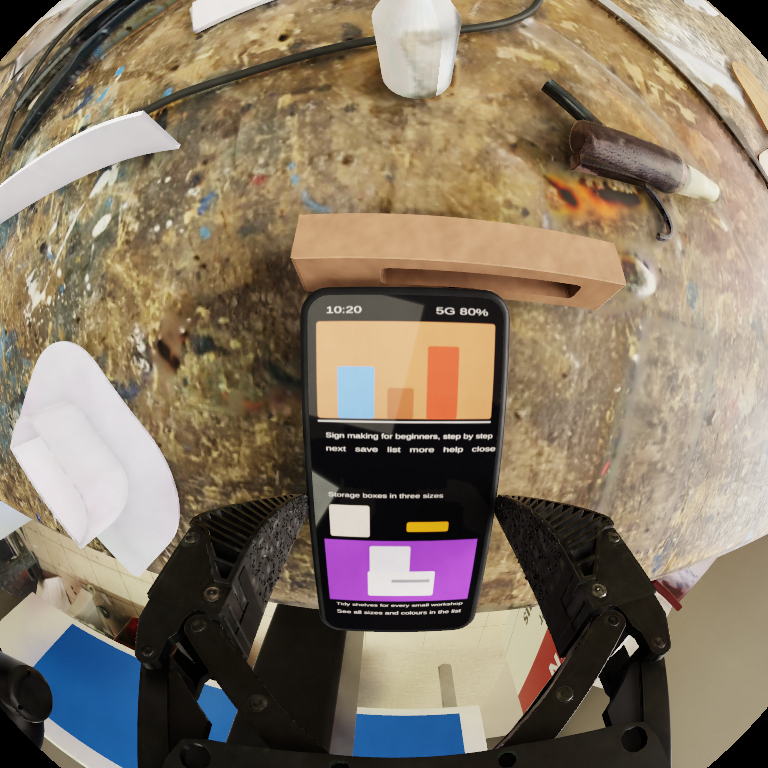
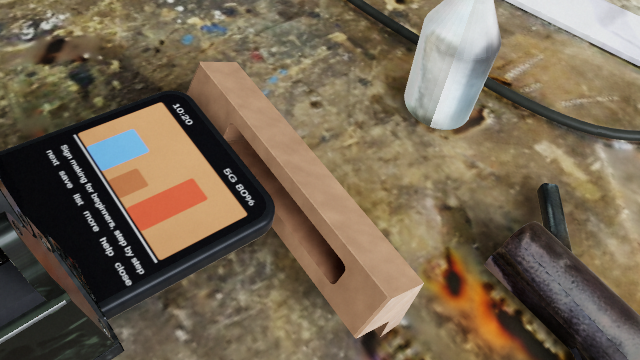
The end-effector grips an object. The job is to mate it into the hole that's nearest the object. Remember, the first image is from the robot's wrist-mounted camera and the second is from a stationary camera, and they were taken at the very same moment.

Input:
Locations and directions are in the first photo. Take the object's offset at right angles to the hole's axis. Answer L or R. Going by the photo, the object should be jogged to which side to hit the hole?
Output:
R
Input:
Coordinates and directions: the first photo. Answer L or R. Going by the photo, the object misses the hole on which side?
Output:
L
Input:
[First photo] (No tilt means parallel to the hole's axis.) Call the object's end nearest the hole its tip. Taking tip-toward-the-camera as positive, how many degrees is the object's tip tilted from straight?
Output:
23 degrees
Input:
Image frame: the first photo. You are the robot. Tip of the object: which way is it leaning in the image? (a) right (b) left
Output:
a
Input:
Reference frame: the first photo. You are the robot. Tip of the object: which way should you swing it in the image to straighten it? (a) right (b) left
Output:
b
